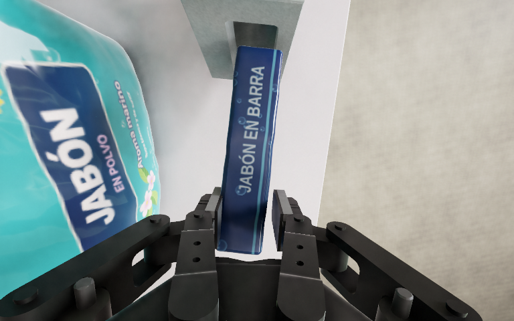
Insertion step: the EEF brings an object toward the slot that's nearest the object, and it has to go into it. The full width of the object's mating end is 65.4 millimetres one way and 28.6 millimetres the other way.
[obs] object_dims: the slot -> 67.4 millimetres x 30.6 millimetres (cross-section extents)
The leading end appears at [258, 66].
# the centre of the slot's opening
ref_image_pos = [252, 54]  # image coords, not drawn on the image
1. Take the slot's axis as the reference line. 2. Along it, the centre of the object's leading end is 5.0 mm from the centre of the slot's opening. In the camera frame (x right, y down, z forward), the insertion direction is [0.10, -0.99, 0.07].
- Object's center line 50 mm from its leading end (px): [251, 136]
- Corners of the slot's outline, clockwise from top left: [224, 20], [279, 25], [270, 76], [233, 72]
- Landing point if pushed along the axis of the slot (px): [259, 60]
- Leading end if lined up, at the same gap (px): [251, 61]
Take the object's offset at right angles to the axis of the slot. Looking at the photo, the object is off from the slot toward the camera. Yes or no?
No
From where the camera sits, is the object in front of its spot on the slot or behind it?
behind
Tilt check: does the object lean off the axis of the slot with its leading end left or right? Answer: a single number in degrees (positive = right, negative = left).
+1
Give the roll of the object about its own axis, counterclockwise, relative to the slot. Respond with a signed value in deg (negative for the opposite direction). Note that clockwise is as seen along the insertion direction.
-1
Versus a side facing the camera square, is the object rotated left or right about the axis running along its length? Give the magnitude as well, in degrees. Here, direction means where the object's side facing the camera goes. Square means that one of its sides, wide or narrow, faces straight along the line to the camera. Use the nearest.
0 degrees
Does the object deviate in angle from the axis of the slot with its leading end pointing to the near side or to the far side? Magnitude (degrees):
Near side, 3 degrees
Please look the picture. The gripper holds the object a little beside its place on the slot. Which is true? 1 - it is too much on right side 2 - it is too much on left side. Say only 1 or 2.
1
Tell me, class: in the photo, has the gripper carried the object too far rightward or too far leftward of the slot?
It has carried it too far rightward.
